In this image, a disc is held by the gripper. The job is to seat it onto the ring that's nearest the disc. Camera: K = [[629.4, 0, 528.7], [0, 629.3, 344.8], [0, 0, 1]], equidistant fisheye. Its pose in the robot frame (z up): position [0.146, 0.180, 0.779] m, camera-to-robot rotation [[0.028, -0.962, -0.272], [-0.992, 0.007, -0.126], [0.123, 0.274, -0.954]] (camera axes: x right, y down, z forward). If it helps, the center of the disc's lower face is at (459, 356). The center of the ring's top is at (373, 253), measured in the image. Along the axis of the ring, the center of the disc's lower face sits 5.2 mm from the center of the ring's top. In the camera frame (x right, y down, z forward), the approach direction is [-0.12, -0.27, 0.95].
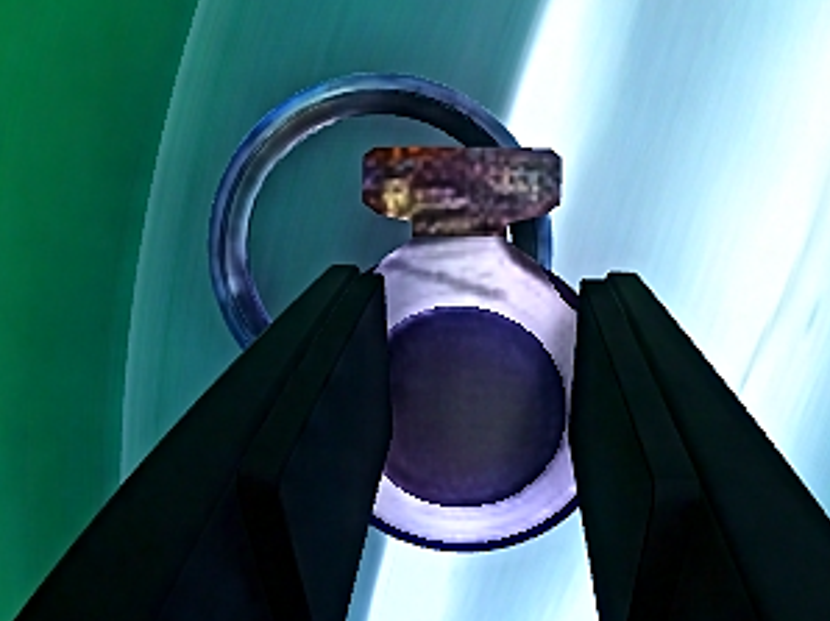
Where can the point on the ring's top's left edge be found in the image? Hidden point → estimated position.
(203, 262)
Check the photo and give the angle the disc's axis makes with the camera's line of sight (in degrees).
15°
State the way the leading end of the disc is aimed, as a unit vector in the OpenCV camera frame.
[-0.05, -0.24, 0.97]
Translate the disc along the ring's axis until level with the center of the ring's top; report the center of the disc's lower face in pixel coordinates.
(459, 345)
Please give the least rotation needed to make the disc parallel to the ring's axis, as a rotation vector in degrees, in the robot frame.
[4, -2, 0]
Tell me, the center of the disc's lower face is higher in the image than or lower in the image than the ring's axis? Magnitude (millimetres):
lower, 13.3 mm
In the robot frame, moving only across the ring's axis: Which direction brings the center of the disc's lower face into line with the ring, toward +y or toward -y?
+y
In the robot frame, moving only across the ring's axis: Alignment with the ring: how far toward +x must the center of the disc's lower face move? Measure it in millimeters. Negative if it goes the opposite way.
13.0
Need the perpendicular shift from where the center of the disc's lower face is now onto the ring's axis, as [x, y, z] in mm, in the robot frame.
[13.0, 11.8, 0.0]
